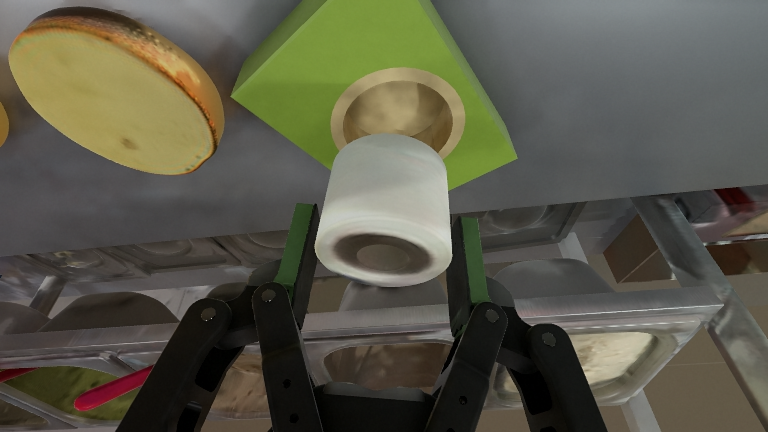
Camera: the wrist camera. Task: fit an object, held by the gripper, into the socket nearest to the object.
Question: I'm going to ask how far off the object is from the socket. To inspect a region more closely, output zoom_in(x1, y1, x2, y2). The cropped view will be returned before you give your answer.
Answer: zoom_in(210, 60, 500, 350)
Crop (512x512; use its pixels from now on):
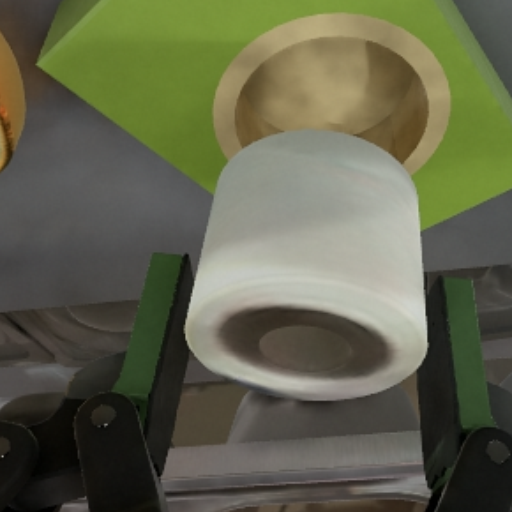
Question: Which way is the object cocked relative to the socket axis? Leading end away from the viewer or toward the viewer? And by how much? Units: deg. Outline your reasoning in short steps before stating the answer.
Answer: If it were straight, the object would be seen about 48° from end-on
It's seen about 47° from end-on
Its tail end leans 48 - 47 = 1° toward the viewer, so its leading end points away from the viewer
So: away, 1°
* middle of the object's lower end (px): [316, 207]
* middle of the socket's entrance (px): [331, 124]
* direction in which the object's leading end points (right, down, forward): [0.07, -0.80, 0.60]
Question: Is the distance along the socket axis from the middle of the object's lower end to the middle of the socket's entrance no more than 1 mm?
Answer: no
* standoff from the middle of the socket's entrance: 36.4 mm
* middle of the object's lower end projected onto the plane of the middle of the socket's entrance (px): [311, 123]
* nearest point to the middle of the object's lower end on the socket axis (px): [338, 208]
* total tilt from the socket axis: 6°
